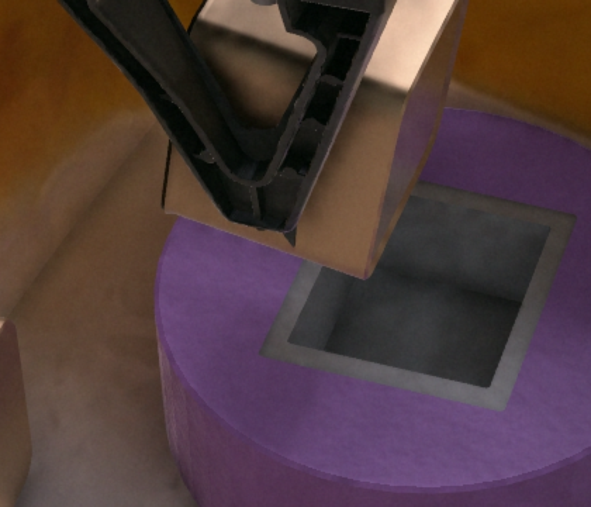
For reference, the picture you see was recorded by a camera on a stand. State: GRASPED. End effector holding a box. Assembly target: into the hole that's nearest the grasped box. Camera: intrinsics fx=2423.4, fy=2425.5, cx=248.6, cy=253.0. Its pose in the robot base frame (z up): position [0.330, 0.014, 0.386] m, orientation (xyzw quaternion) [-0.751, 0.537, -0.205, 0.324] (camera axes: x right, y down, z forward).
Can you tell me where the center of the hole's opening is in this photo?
(422, 282)

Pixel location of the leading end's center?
(300, 182)

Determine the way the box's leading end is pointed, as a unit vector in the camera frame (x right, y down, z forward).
[-0.12, 0.70, 0.71]

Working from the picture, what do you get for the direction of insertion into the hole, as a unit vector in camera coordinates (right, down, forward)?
[0.04, 0.71, 0.71]

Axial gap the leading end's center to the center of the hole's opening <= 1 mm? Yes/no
No

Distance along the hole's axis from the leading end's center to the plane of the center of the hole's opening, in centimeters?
3.35 cm

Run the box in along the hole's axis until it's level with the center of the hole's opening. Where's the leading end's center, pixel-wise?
(305, 304)

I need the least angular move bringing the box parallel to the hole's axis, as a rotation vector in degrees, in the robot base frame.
[-9, -3, 0]

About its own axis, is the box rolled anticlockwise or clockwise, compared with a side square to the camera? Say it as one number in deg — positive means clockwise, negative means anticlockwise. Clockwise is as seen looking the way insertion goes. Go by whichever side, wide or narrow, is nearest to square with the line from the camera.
12

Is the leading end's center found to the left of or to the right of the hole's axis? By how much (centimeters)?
2.34 cm left

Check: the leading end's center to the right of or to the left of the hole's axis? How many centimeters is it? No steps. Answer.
2.34 cm left

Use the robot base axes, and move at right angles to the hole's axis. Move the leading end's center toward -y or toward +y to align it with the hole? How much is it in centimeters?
2.04 cm -y

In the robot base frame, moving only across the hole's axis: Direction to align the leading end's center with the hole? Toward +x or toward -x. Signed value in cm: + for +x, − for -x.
1.30

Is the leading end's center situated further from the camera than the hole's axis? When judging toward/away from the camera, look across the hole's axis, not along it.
No

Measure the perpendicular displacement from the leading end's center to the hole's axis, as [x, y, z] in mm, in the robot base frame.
[13.0, -20.4, 0.0]

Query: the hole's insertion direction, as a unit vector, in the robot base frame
[0.00, 0.00, -1.00]

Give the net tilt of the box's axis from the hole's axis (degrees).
9
